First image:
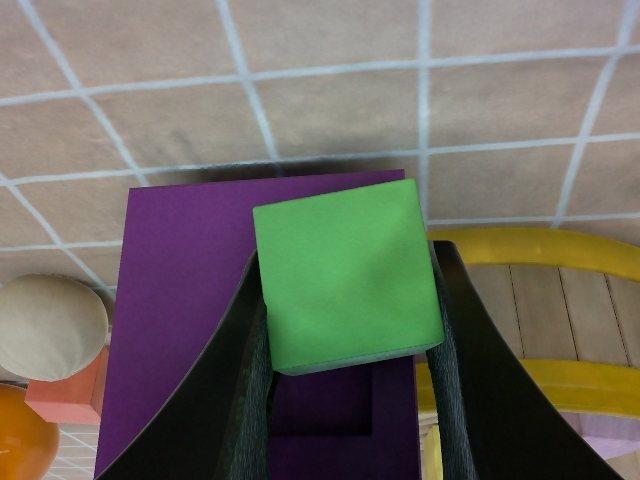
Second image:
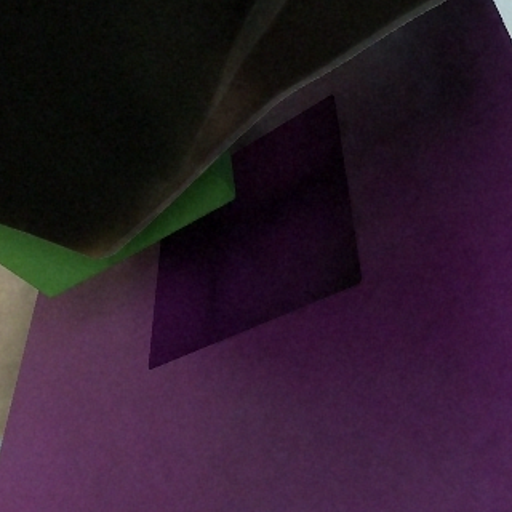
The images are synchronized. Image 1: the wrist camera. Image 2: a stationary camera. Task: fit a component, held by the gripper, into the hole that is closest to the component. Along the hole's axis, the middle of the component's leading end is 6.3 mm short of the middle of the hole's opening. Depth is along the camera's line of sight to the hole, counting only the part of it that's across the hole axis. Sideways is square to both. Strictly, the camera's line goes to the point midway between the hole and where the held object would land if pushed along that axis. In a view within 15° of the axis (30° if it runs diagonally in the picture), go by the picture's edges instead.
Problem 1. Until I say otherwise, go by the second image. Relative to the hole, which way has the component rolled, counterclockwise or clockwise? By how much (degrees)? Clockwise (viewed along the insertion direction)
9.0° counterclockwise
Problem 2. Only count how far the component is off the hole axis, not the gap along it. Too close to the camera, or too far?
Too far.
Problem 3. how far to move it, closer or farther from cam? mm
closer, 20 mm
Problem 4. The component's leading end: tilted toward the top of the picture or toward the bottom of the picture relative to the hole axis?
Down
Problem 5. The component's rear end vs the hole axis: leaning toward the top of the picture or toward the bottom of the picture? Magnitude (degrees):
7.9° up
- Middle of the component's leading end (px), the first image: (349, 297)
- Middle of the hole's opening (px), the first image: (301, 363)
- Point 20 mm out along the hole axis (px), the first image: (285, 350)
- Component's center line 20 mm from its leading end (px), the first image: (348, 283)
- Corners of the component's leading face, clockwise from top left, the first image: (272, 246), (404, 222), (432, 351), (292, 376)
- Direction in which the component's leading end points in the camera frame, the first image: [0.06, 0.25, 0.97]
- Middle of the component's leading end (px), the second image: (144, 186)
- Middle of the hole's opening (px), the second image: (242, 229)
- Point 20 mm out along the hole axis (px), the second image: (131, 130)
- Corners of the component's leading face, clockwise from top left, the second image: (77, 176), (223, 83), (238, 199), (50, 305)
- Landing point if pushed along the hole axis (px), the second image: (173, 209)
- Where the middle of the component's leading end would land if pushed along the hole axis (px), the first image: (352, 303)
